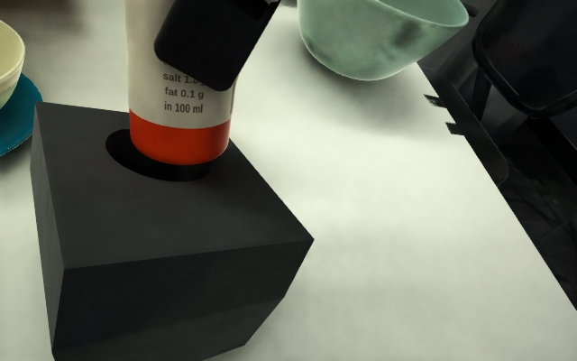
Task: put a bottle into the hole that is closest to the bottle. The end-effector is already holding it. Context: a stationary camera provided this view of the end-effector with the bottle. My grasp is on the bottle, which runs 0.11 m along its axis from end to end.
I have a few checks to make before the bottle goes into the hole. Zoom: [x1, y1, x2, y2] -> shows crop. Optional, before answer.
[40, 40, 260, 260]
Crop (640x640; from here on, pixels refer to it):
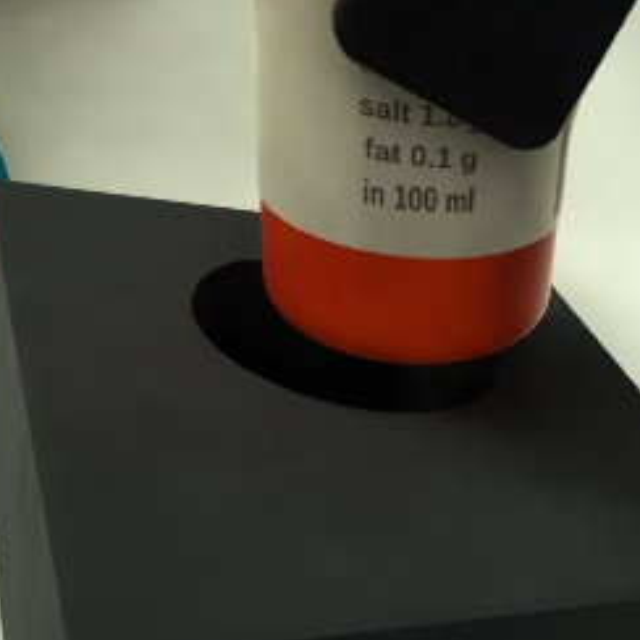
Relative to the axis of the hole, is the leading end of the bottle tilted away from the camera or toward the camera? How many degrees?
4° away
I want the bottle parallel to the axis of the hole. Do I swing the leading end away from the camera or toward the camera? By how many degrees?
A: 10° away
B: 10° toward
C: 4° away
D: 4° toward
D
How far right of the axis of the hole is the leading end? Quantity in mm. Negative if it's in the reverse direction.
5
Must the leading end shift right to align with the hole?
No
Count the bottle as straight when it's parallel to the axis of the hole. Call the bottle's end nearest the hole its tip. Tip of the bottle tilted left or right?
Right
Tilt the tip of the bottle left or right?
Left
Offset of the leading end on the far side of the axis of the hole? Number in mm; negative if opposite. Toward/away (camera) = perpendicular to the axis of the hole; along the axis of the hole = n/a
2
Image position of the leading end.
(410, 304)
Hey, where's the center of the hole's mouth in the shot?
(355, 328)
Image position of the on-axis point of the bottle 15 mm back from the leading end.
(415, 189)
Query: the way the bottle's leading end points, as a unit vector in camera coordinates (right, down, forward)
[-0.19, 0.82, 0.54]
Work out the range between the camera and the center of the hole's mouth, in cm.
13.7 cm
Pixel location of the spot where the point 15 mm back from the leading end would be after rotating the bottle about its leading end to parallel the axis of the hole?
(441, 192)
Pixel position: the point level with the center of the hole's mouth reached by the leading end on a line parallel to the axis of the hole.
(402, 334)
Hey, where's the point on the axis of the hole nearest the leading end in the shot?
(363, 297)
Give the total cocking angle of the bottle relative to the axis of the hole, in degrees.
12
